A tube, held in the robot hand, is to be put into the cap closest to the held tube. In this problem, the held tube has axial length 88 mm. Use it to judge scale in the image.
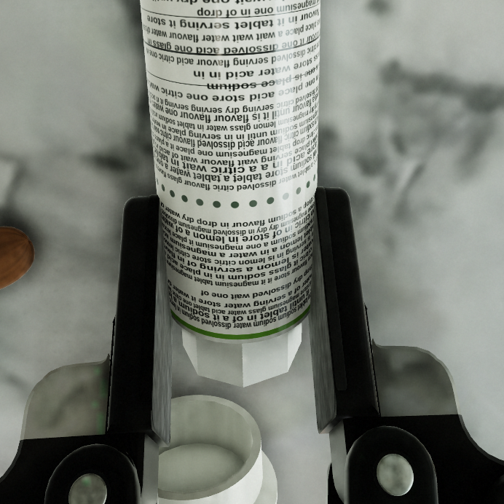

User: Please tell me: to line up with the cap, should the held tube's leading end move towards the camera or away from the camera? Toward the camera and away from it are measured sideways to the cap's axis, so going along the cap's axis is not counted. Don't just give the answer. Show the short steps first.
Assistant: Leading end at (242, 343), cap at (191, 441)
Gap along the axis ≈ 20.0 mm
Pushed straight in, it lands at (244, 427)
Its miss has a component of 9.8 px away from the camera
Scale that way ≈ 3.52 px/mm
Offset = 9.8 / 3.52 = 2.8 mm
Final answer: Towards
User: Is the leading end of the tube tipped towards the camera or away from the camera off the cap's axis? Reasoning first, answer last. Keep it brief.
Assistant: If it were straight, the tube would be seen about 56° from end-on
It's seen about 50° from end-on
Its back end leans 56 - 50 = 6° towards the camera, so its leading end points away from the camera
Final answer: Away
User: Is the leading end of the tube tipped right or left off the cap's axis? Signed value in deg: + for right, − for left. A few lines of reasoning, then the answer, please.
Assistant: Leading end at (242, 343)
50 mm back along its center line: (234, 108)
If it were straight, that would be at (236, 99)
The difference has a component of 3.3 px left
At about 5.66 px/mm, that's 3.3 / 5.66 = 0.6 mm
Its back end leans asin(0.6 / 50) = 1° that way, so its leading end points right
Final answer: 1
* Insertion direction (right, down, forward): [0.02, 0.97, 0.25]
